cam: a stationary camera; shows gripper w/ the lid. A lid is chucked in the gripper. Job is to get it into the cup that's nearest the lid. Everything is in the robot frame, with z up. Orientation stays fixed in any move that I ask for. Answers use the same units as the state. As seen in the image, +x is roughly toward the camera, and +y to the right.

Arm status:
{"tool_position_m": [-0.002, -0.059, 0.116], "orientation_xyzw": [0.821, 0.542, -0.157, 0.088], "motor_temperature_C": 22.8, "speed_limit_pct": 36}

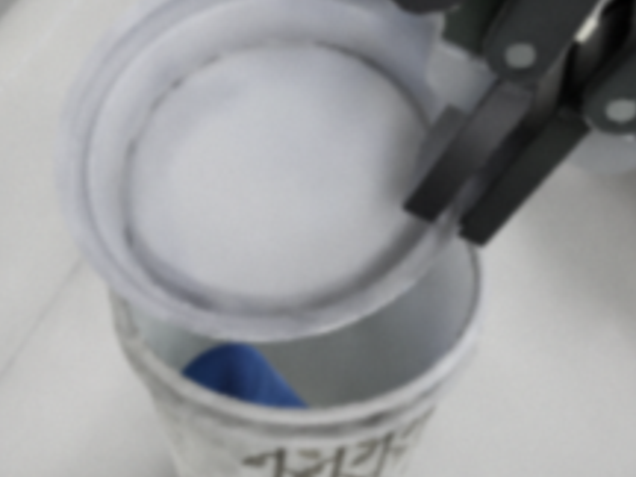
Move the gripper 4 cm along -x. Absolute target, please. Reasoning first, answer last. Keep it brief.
Now at [-0.002, -0.059, 0.116]
Move by [-0.040, 0.000, 0.000]
x: -0.002 - 0.040 = -0.042
y: -0.059 + 0.000 = -0.059
z: 0.116 + 0.000 = 0.116
Answer: [-0.042, -0.059, 0.116]
